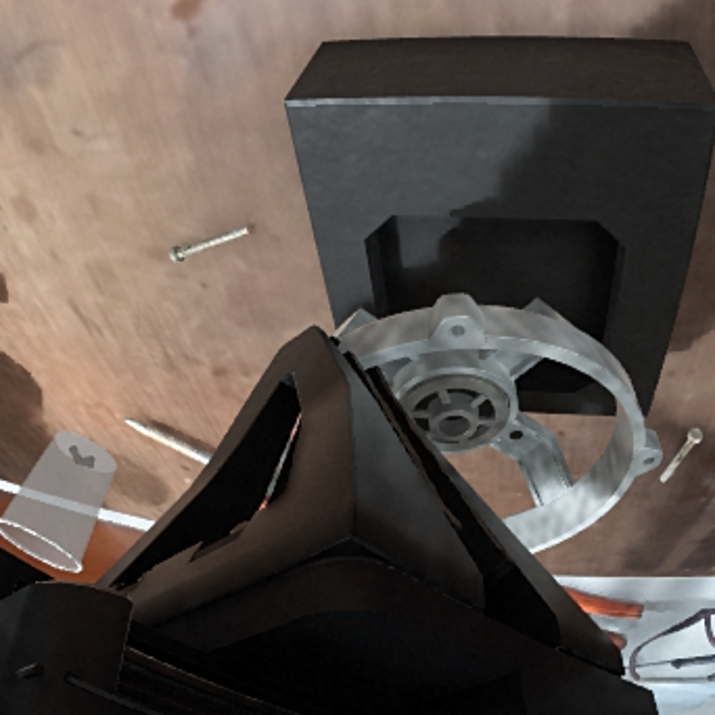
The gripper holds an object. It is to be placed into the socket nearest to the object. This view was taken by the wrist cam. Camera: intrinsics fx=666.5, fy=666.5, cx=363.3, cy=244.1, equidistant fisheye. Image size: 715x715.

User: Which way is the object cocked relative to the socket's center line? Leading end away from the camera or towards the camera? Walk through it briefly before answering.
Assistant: If it were straight, the object would be seen about 53° from end-on
It's seen about 46° from end-on
Its rear end leans 53 - 46 = 7° towards the camera, so its leading end points away from the camera
=> Away

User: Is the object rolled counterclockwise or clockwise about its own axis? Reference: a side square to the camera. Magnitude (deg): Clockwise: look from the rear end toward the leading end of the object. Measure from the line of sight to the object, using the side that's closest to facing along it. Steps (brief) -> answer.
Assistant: Across its leading end, its midline runs from (339, 394) to (561, 381)
Square to the camera, that would run from (339, 397) to (562, 377)
So it's rolled about 3° clockwise
=> 3° clockwise

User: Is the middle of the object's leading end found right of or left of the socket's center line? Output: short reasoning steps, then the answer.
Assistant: Leading end at (451, 389), socket at (494, 314)
Gap along the axis ≈ 24.6 mm
Pushed straight in, it lands at (461, 321)
Its miss has a component of 31.6 px left
Scale that way ≈ 3.52 px/mm
Offset = 31.6 / 3.52 = 9.0 mm
=> Left

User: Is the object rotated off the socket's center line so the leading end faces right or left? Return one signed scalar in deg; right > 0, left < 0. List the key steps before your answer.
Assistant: Leading end at (451, 389)
20 mm back along its center line: (455, 448)
If it were straight, that would be at (440, 453)
The difference has a component of 14.3 px right
At about 4.15 px/mm, that's 14.3 / 4.15 = 3.4 mm
Its rear end leans asin(3.4 / 20) = 10° that way, so its leading end points left
=> -10

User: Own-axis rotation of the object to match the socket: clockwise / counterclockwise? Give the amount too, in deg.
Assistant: 1° counterclockwise

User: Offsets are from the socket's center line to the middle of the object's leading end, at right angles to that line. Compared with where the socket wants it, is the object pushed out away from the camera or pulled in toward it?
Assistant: Pushed out

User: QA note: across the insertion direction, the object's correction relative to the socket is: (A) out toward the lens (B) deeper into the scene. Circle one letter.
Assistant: A

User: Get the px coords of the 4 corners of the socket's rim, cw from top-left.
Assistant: (359, 214), (630, 221), (599, 394), (388, 382)

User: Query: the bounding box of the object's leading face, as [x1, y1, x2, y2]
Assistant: [324, 293, 572, 461]

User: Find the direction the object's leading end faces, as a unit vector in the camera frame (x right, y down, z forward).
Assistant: [0.04, -0.56, 0.83]

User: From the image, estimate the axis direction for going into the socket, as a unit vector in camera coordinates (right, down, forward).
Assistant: [0.21, -0.64, 0.74]

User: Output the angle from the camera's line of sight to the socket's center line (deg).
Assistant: 46
